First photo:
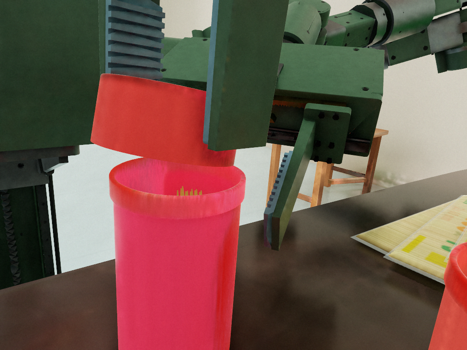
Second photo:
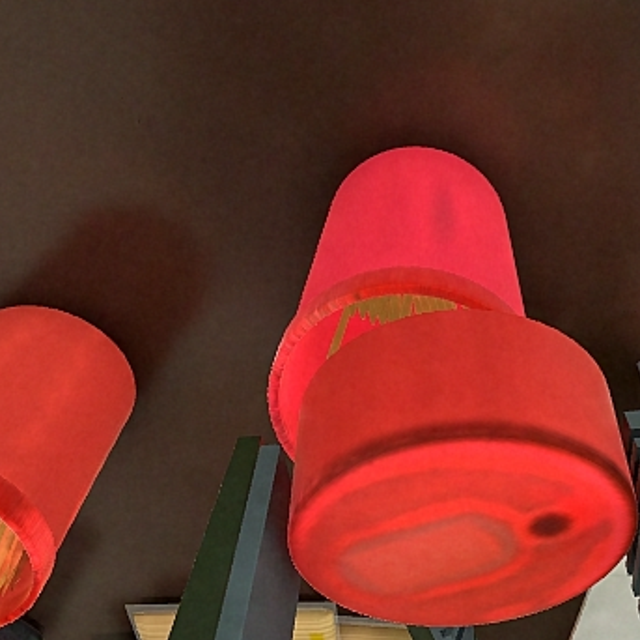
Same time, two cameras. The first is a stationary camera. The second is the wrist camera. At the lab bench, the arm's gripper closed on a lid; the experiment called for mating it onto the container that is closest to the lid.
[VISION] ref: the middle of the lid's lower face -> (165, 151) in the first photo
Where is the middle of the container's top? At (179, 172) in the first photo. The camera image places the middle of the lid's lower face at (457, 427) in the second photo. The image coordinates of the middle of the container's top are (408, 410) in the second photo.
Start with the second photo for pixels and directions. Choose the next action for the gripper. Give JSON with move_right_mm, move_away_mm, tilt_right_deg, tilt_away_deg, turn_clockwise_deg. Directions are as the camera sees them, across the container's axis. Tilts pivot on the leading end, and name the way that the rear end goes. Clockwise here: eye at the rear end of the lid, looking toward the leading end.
{"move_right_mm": -8.1, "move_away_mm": 0.8, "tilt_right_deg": -2, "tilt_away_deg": -12, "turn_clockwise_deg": 0}
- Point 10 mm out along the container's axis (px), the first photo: (180, 145)
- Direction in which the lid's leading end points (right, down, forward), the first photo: [-0.19, 0.97, 0.14]
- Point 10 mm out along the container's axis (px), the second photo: (407, 447)
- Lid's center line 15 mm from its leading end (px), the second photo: (462, 503)
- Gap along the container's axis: 5.9 mm
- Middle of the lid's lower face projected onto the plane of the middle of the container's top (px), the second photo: (456, 407)
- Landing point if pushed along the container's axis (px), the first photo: (165, 166)

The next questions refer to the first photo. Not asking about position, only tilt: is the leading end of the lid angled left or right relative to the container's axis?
Left

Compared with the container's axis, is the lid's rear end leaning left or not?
No
